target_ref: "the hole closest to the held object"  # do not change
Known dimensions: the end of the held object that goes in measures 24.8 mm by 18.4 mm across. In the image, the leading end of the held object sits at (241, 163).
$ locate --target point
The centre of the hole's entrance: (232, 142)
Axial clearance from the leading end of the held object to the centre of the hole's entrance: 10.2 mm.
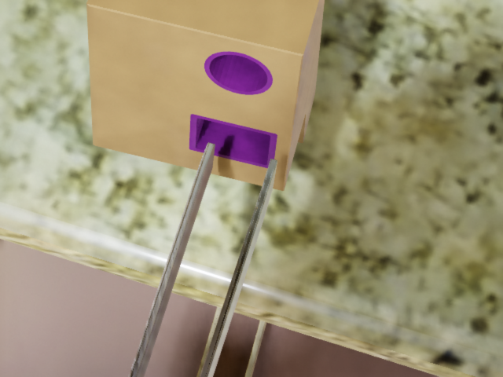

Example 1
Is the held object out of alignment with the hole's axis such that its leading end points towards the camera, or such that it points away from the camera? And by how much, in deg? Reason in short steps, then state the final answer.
Leading end at (241, 163)
50 mm back along its center line: (202, 281)
If it were straight, that would be at (204, 288)
The difference has a component of 5.4 px towards the camera
At about 1.39 px/mm, that's 5.4 / 1.39 = 3.9 mm
Its rear end leans asin(3.9 / 50) = 4° that way, so its leading end points away from the camera
Answer: away, 4°
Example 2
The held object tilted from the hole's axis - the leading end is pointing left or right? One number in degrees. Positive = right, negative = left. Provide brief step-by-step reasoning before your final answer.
Leading end at (241, 163)
50 mm back along its center line: (202, 281)
If it were straight, that would be at (204, 288)
The difference has a component of 3.6 px left
At about 3.06 px/mm, that's 3.6 / 3.06 = 1.2 mm
Its rear end leans asin(1.2 / 50) = 1° that way, so its leading end points right
Answer: 1
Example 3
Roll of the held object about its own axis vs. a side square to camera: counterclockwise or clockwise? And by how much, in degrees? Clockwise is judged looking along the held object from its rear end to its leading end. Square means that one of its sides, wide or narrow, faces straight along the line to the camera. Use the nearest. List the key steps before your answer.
Across its leading end, its midline runs from (206, 154) to (275, 172)
Square to the camera, that would run from (207, 152) to (275, 174)
So it's rolled about 6° counterclockwise
Answer: counterclockwise, 6°
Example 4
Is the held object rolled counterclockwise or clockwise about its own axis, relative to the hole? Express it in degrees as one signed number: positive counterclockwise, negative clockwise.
-1
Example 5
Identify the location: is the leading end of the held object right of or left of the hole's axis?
right
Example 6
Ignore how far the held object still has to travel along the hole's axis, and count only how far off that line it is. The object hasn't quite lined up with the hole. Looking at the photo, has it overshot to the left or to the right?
It has overshot to the right.
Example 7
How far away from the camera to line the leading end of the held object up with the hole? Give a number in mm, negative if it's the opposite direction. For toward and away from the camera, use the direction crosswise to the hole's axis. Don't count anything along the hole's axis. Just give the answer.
4.5
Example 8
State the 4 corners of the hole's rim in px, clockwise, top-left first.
(197, 117), (270, 135), (267, 165), (195, 148)
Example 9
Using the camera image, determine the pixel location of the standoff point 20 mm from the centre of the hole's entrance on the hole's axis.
(218, 189)
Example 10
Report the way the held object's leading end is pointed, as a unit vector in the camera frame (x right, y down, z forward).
[0.25, -0.78, 0.58]
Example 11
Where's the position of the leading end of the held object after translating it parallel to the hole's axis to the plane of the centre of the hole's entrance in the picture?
(248, 139)
